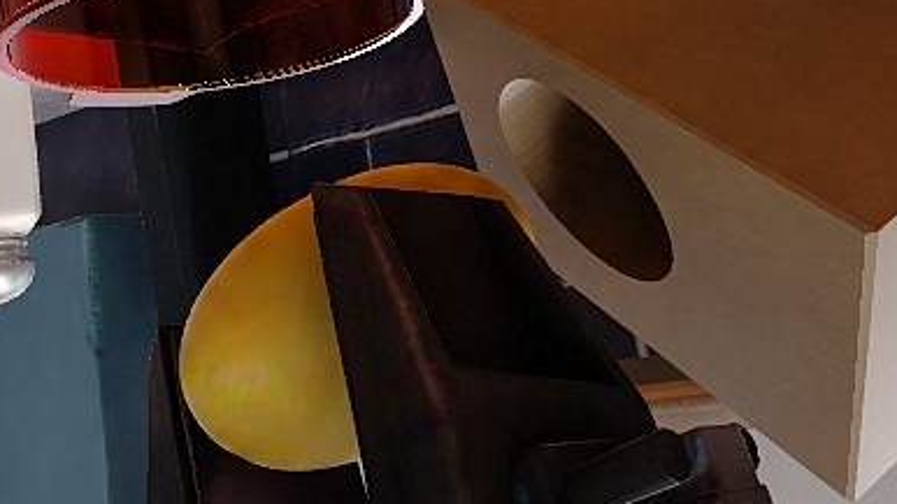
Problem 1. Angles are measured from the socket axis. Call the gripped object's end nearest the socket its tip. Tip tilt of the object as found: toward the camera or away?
As found, the tip is tilted 4° away from the camera.
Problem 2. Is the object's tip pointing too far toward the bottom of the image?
Yes
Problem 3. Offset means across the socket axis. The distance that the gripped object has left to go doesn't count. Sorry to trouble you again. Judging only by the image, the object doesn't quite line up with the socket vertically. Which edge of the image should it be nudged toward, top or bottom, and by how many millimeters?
Bottom, 2.7 mm
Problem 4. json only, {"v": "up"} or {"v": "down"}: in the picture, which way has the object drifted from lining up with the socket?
{"v": "up"}
